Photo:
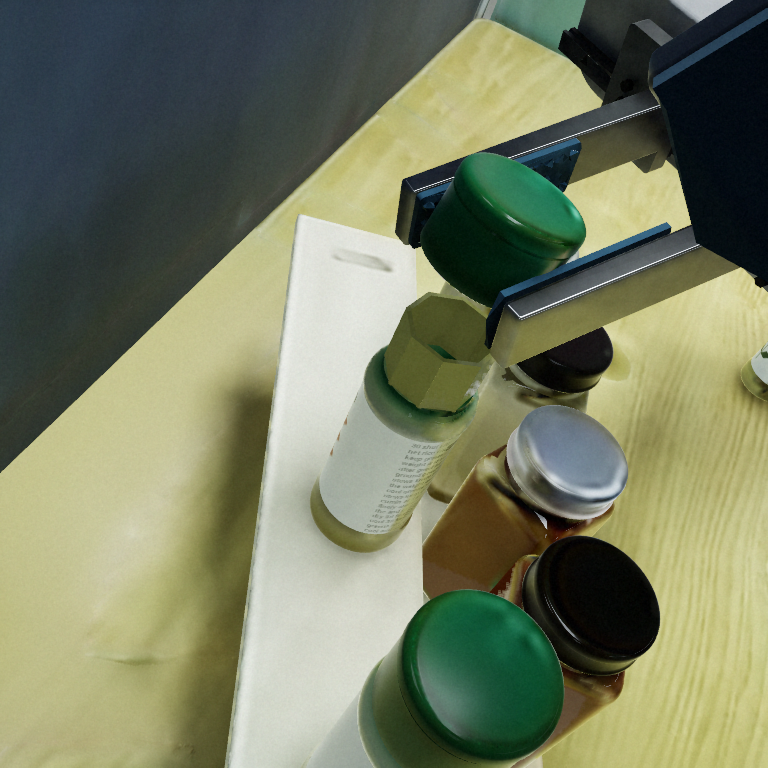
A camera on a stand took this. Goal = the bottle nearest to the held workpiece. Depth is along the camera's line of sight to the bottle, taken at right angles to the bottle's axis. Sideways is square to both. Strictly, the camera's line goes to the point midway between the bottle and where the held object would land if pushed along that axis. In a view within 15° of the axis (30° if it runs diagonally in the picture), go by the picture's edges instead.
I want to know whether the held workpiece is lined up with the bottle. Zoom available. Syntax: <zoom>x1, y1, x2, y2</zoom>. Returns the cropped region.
<zoom>290, 160, 560, 430</zoom>
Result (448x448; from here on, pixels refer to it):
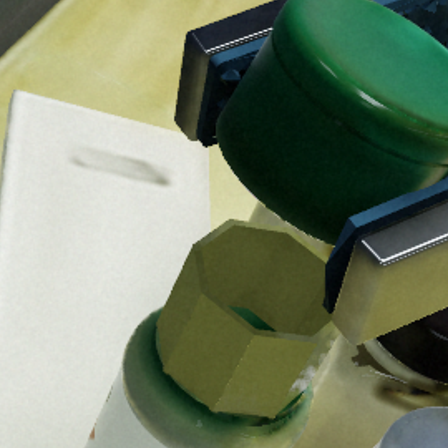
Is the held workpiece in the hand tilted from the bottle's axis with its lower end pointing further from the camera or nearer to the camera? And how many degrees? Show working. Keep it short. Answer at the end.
If it were straight, the held workpiece would be seen about 54° from end-on
It's seen about 63° from end-on
Its rear end leans 63 - 54 = 9° further from the camera, so its lower end points nearer to the camera
Answer: 9 degrees nearer
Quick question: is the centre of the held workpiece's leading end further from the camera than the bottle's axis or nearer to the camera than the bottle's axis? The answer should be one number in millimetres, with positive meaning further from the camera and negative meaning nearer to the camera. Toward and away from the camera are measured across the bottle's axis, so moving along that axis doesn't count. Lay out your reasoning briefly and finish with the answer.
Lower end at (312, 177), bottle at (272, 278)
Gap along the axis ≈ 24.4 mm
Pushed straight on, it lands at (256, 284)
Its miss has a component of 12.6 px nearer to the camera
Scale that way ≈ 3.89 px/mm
Offset = 12.6 / 3.89 = 3.2 mm
Answer: -3.2
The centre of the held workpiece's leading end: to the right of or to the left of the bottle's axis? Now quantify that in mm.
2.0 mm left
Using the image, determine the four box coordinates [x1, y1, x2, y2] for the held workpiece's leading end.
[214, 104, 406, 255]
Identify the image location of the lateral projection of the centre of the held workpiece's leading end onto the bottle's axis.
(329, 172)
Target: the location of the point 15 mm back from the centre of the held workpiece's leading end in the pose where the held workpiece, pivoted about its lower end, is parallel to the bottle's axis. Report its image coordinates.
(351, 102)
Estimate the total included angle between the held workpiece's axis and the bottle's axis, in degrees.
11
